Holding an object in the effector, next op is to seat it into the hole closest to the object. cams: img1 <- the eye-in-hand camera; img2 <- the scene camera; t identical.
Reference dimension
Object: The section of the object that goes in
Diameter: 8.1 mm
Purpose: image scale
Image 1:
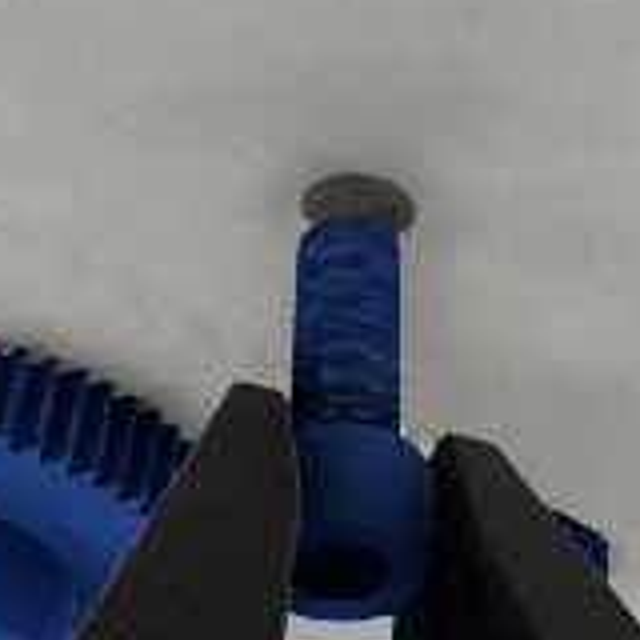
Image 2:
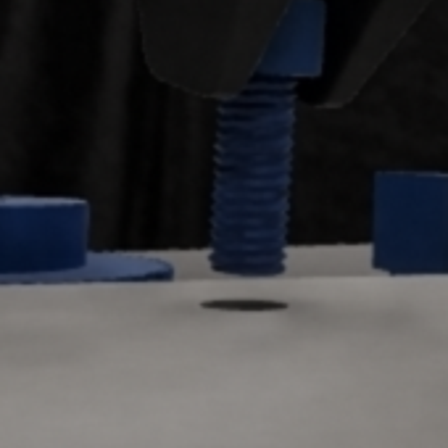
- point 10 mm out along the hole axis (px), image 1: (347, 317)
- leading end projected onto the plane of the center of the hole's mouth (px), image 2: (245, 303)
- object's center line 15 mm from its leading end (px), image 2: (256, 122)
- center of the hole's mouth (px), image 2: (244, 304)
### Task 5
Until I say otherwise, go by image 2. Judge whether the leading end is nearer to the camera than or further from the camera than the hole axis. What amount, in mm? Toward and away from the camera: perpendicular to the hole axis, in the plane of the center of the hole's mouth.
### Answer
further, 0.5 mm
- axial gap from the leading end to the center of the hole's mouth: 3.6 mm
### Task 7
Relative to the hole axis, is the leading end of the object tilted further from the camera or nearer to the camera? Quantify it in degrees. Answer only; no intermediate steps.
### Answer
further, 6°
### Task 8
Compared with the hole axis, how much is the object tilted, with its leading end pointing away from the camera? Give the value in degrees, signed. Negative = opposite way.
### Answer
6
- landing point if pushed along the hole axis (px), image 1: (353, 210)
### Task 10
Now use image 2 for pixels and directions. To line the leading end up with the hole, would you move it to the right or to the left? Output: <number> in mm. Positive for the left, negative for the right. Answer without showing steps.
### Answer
0.1
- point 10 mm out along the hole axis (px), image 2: (247, 205)
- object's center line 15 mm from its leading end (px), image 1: (344, 410)
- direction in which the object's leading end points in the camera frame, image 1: [-0.02, -0.61, 0.79]
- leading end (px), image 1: (348, 248)
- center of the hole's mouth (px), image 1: (358, 209)
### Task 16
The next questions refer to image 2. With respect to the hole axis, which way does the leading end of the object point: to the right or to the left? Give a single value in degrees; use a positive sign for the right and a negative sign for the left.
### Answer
-2
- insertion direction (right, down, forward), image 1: [0.06, -0.67, 0.74]
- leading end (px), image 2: (246, 268)
